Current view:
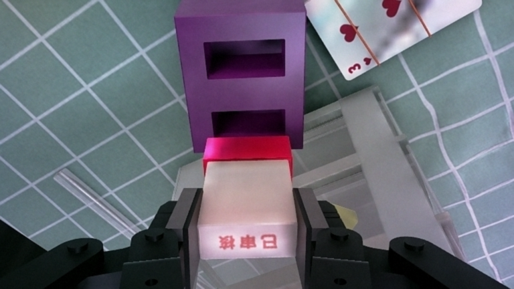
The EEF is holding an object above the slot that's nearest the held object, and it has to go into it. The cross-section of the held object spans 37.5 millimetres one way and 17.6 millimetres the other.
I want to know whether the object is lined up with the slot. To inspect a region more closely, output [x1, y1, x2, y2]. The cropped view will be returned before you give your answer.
[130, 19, 400, 289]
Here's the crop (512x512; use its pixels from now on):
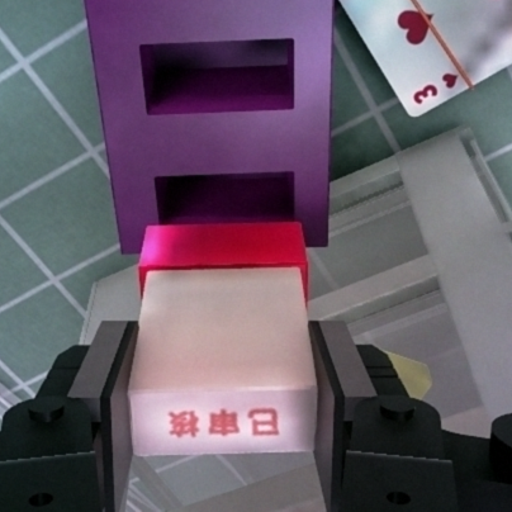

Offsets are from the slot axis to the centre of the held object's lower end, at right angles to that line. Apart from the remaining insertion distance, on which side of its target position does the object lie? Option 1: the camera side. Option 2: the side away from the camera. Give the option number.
1

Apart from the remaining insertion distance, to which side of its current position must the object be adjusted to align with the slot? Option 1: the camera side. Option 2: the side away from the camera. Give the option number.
2

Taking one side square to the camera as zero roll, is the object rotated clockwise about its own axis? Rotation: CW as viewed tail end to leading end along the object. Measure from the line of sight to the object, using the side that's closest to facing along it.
No

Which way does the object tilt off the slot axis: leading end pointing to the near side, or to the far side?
Far side

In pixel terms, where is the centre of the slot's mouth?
(225, 203)

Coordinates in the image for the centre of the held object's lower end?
(224, 254)

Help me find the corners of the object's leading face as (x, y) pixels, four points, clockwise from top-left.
(146, 224), (300, 220), (299, 283), (151, 287)

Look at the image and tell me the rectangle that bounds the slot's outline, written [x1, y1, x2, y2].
[153, 171, 294, 234]

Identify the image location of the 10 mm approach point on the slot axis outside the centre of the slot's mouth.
(225, 222)

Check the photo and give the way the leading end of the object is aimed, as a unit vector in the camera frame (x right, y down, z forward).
[-0.01, -0.45, 0.89]

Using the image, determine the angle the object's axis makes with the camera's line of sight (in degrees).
28

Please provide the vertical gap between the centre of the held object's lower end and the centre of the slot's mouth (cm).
3.6

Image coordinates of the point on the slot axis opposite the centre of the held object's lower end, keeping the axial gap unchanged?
(225, 278)

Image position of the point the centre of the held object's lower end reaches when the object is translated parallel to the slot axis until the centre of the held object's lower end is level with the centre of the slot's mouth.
(225, 182)
